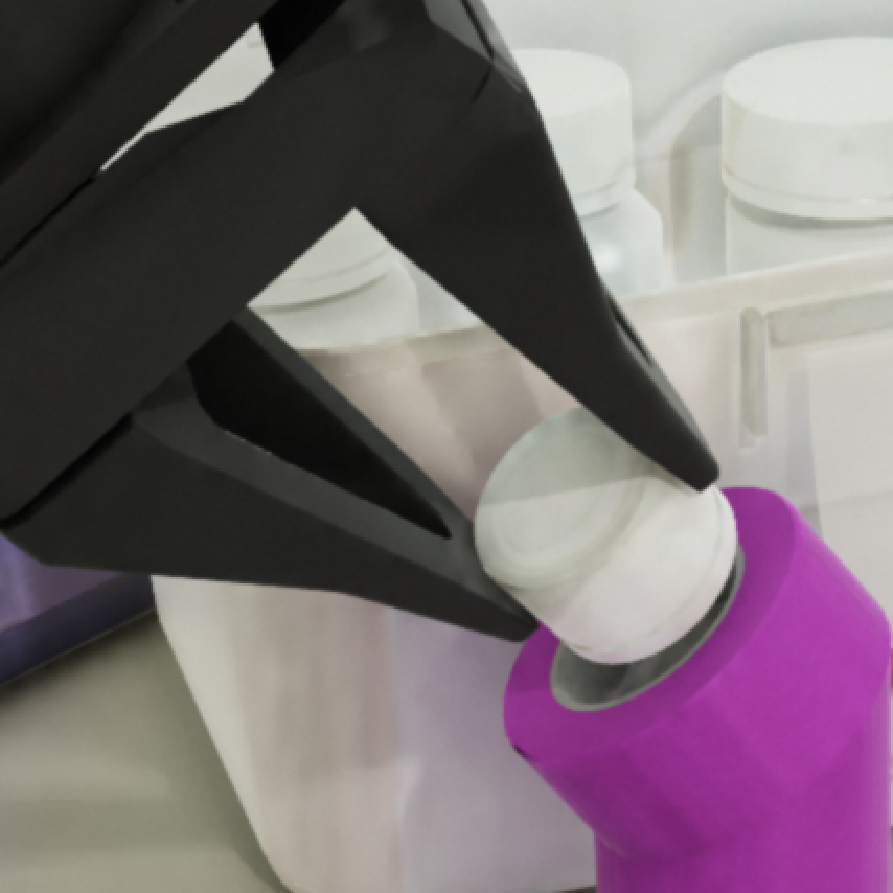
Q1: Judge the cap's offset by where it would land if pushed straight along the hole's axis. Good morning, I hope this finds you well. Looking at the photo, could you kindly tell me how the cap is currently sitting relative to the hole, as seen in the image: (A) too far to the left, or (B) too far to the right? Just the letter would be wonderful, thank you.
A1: B
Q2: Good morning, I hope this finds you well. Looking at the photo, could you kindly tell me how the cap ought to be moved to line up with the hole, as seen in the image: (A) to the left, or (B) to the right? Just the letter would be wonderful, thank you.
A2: A
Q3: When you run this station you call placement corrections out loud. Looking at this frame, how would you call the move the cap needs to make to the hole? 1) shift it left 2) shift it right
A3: 1
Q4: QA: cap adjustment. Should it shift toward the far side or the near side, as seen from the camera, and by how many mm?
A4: Far side, 2 mm
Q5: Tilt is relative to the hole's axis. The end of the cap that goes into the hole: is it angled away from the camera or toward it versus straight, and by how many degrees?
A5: Away from the camera, 17°
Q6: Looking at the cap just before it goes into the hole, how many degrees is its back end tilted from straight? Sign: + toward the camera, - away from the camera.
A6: +17°
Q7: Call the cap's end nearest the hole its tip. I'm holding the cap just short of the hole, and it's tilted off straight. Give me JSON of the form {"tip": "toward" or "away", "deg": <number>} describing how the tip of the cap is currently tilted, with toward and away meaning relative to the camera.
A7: {"tip": "away", "deg": 17}
